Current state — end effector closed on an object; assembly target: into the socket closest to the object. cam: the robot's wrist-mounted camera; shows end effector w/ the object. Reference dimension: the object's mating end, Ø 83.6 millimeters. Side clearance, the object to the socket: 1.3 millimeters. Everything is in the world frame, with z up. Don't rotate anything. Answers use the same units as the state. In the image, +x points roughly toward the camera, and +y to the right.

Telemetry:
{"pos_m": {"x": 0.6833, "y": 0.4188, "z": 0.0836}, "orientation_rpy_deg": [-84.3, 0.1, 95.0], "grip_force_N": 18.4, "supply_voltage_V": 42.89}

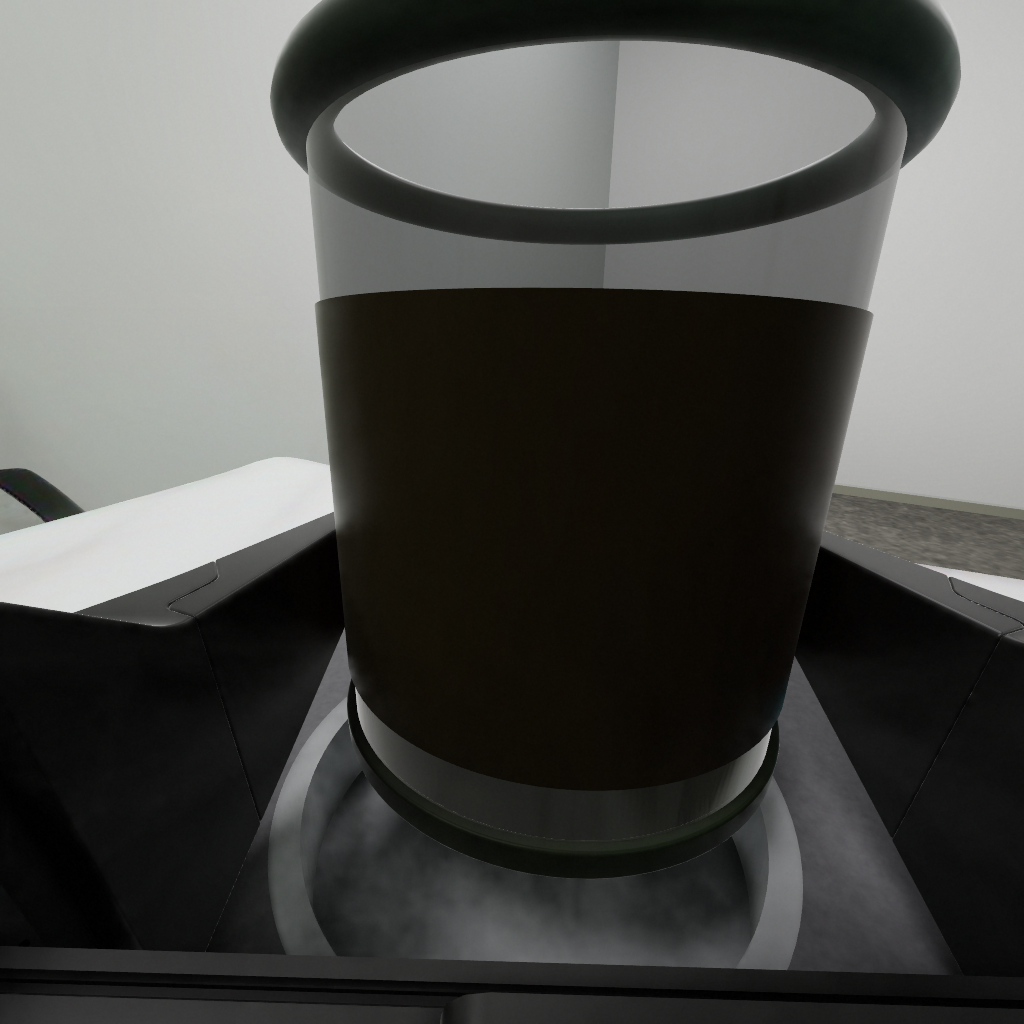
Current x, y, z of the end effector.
{"x": 0.6833, "y": 0.4188, "z": 0.0836}
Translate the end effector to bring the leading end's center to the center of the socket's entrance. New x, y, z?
{"x": 0.6942, "y": 0.4147, "z": 0.0722}
